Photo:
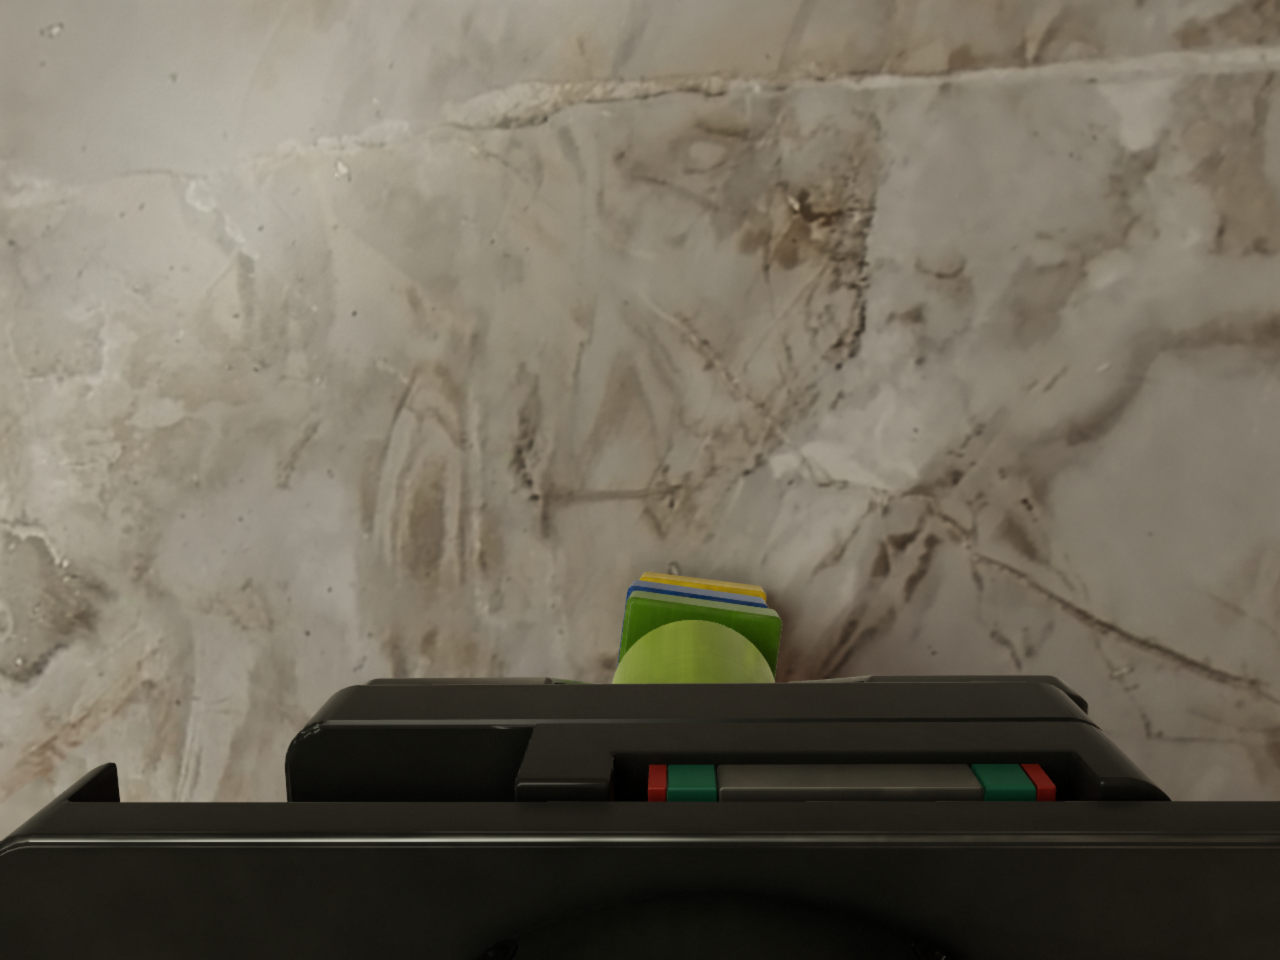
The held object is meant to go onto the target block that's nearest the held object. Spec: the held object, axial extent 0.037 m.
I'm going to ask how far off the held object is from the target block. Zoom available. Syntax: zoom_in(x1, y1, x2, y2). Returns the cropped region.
zoom_in(570, 590, 870, 890)
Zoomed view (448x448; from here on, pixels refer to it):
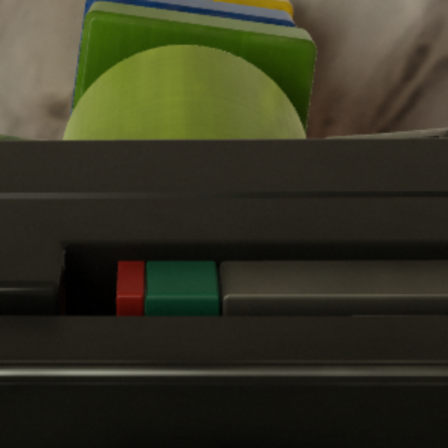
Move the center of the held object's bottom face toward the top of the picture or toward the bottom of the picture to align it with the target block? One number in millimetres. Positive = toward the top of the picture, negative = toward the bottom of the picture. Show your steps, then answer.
Leading end at [184, 161], target block at [185, 141]
Gap along the axis ≈ 10.9 mm
Pushed straight on, it lands at [184, 143]
Its miss has a component of 1.8 px toward the bottom of the picture
Scale that way ≈ 8.21 px/mm
Offset = 1.8 / 8.21 = 0.2 mm
=> 0.2
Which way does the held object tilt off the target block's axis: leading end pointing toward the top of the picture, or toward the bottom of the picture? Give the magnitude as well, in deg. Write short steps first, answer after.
Leading end at [184, 161]
10 mm back along its center line: [185, 193]
If it were straight, that would be at [183, 180]
The difference has a component of 13.6 px toward the bottom of the picture
At about 9.18 px/mm, that's 13.6 / 9.18 = 1.5 mm
Its rear end leans asin(1.5 / 10) = 9° that way, so its leading end points toward the top of the picture
=> up, 9°
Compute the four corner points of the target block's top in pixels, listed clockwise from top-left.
[83, 9], [316, 39], [288, 275], [55, 243]
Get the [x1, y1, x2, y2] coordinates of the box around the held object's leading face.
[61, 42, 307, 278]
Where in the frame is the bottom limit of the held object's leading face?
[184, 278]
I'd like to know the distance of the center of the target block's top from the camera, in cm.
20.0 cm
